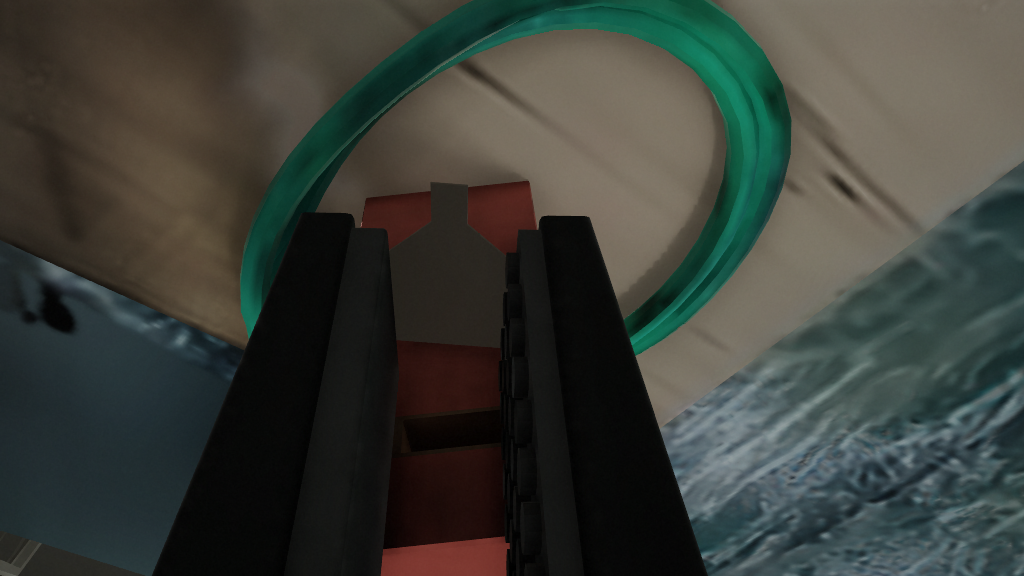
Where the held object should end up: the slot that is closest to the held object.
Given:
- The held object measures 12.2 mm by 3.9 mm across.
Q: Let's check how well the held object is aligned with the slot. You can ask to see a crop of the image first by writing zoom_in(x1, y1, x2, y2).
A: zoom_in(260, 100, 610, 450)
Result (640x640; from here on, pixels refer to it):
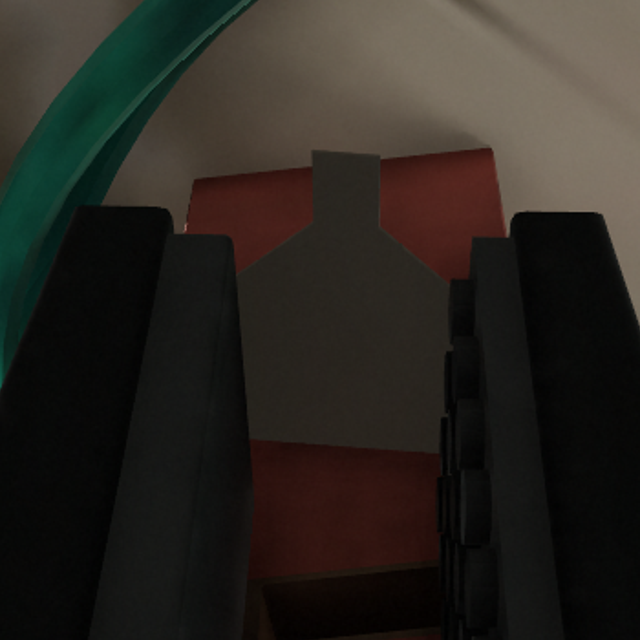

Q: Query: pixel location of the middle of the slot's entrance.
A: [366, 603]

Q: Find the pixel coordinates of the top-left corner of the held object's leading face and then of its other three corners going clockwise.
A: [239, 434], [456, 451], [452, 501], [226, 484]

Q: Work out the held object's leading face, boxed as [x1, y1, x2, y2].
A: [226, 434, 456, 501]

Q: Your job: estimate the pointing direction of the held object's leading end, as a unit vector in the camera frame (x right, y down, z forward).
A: [-0.05, 0.76, 0.64]

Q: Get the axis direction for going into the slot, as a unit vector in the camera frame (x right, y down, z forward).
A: [0.08, 0.77, 0.64]

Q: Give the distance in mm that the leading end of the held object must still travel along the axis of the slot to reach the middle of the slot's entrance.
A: 11.6 mm

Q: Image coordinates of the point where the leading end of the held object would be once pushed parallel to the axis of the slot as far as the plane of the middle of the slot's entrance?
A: [370, 602]

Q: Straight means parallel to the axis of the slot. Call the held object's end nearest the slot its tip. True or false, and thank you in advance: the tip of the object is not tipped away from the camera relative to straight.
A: False

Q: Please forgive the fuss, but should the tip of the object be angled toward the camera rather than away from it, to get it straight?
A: Yes

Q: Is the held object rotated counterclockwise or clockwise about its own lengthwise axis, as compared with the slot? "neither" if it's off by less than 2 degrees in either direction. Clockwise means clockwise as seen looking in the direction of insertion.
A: clockwise

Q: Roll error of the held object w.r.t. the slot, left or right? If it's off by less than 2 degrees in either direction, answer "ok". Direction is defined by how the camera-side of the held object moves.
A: left

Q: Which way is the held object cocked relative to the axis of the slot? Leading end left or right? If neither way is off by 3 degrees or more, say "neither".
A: left

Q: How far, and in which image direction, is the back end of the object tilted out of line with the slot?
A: 8° to the right

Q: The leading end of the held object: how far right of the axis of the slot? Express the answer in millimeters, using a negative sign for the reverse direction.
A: 0.3

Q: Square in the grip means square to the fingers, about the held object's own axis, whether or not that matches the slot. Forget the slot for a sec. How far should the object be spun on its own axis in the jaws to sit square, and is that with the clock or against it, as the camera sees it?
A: 6 degrees against the clock

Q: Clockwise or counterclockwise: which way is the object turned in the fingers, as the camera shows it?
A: clockwise

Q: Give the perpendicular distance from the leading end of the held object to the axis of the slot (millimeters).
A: 0.3 mm
